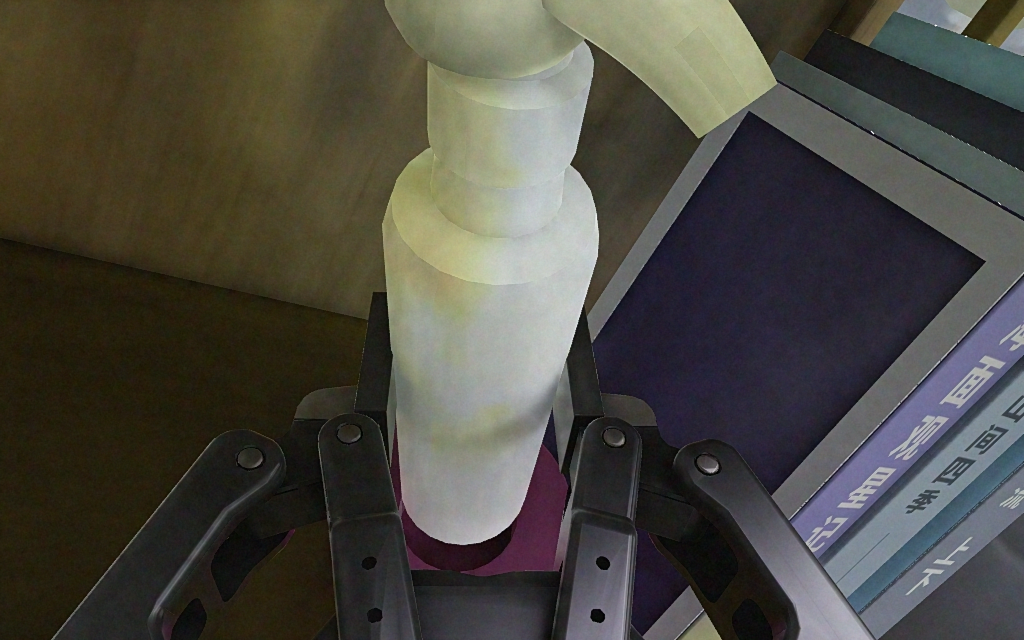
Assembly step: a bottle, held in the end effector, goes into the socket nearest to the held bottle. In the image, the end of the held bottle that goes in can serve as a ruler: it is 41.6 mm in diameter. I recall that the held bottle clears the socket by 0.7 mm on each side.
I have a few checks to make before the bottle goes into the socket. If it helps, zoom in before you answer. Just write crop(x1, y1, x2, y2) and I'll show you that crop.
crop(280, 110, 810, 640)
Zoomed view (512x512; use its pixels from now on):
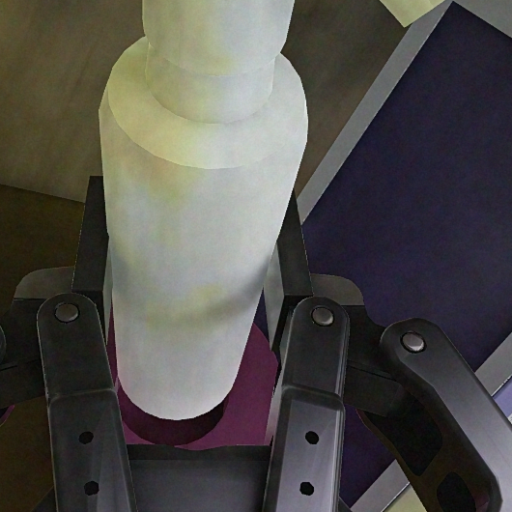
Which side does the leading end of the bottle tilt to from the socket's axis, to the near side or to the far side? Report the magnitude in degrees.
Near side, 1 deg
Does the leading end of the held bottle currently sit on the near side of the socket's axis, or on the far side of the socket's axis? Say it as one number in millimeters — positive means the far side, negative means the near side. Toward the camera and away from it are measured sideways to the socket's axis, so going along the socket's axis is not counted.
1
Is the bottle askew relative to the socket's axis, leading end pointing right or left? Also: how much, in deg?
Right, 1 deg
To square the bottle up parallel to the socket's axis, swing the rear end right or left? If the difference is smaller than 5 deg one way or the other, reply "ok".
ok
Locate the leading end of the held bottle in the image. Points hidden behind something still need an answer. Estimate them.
(178, 360)
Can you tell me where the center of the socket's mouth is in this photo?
(172, 387)
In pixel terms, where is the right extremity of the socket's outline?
(230, 397)
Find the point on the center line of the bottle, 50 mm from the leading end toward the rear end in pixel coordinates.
(186, 292)
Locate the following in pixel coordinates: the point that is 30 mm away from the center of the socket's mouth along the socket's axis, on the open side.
(177, 357)
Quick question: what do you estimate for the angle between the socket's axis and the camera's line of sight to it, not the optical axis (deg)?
20 deg
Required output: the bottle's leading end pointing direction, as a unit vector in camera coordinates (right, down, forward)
[-0.10, 0.58, 0.81]
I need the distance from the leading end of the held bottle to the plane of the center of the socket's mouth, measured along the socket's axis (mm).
25 mm
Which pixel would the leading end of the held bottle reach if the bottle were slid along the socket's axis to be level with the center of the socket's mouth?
(173, 385)
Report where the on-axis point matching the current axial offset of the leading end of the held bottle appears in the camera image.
(177, 362)
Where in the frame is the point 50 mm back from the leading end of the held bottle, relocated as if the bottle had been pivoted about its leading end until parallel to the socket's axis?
(189, 295)
